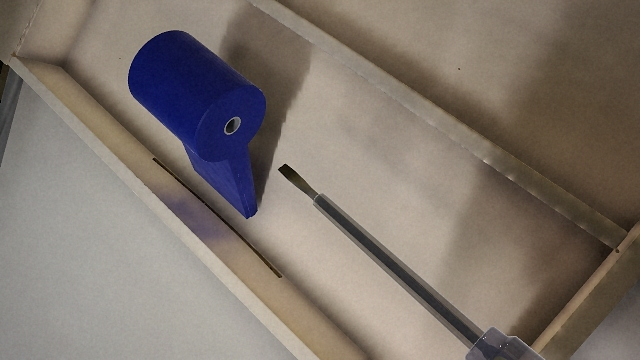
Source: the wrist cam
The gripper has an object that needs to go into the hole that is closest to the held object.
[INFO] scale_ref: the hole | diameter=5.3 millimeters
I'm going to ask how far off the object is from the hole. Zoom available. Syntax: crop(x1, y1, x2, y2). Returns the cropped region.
crop(150, 60, 390, 300)
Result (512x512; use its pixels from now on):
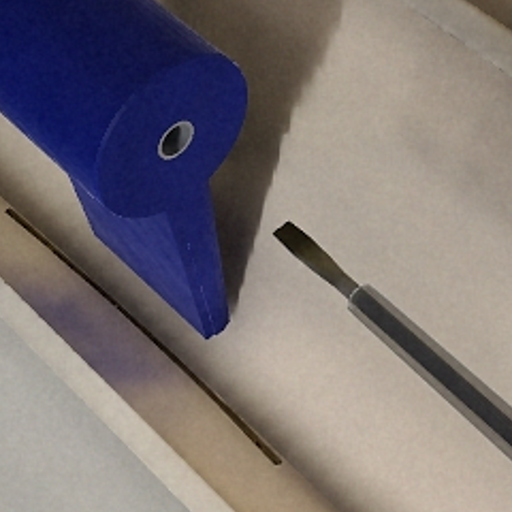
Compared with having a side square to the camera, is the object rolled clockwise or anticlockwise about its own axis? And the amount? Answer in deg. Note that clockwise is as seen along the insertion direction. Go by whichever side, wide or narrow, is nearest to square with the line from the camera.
Can't tell exactly from this view: probably between 45° clockwise and 17° clockwise. I'd look again from closer, or from another side.
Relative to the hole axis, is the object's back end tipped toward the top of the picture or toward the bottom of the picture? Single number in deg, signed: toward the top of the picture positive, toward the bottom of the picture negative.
-1
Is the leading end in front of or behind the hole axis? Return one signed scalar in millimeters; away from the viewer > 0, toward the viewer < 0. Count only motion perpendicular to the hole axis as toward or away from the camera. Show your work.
Leading end at [280, 227], hole at [176, 140]
Gap along the axis ≈ 25.2 mm
Pushed straight in, it lands at [154, 120]
Its miss has a component of 28.9 px toward the viewer
Scale that way ≈ 4.14 px/mm
Offset = 28.9 / 4.14 = 7.0 mm
Answer: -7.0
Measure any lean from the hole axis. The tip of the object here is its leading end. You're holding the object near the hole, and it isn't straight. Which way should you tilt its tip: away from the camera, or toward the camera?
toward
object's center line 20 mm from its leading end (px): [389, 324]
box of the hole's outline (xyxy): [161, 124, 190, 155]
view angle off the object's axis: 61°
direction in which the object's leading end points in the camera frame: [-0.69, -0.60, 0.42]
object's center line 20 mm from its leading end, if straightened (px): [393, 323]
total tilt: 2°
